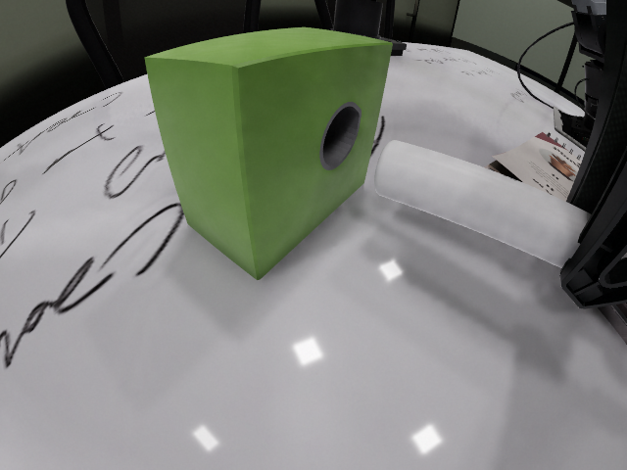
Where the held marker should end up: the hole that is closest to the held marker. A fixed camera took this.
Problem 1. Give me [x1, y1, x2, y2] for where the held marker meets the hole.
[247, 0, 627, 380]
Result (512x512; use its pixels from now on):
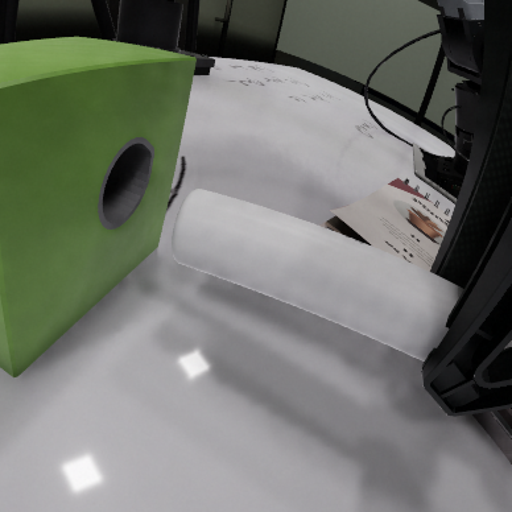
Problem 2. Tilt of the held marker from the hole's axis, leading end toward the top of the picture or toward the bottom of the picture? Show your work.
Leading end at (184, 224)
50 mm back along its center line: (403, 305)
If it were straight, that would be at (386, 336)
The difference has a component of 34.8 px toward the top of the picture
At about 4.87 px/mm, that's 34.8 / 4.87 = 7.1 mm
Its tail end leans asin(7.1 / 50) = 8° that way, so its leading end points toward the bottom of the picture
So: down
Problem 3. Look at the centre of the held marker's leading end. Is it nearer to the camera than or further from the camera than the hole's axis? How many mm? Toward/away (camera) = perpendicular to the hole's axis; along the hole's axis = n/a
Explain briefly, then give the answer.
Leading end at (184, 224), hole at (128, 182)
Gap along the axis ≈ 11.5 mm
Pushed straight in, it lands at (139, 204)
Its miss has a component of 18.3 px further from the camera
Scale that way ≈ 1.88 px/mm
Offset = 18.3 / 1.88 = 9.7 mm
So: 9.7 mm further
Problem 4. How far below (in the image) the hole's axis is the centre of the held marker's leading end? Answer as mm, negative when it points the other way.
+3.4
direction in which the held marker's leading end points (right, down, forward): [-0.83, -0.36, 0.44]
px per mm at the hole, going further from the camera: 2.1
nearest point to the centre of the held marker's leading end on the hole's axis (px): (179, 204)
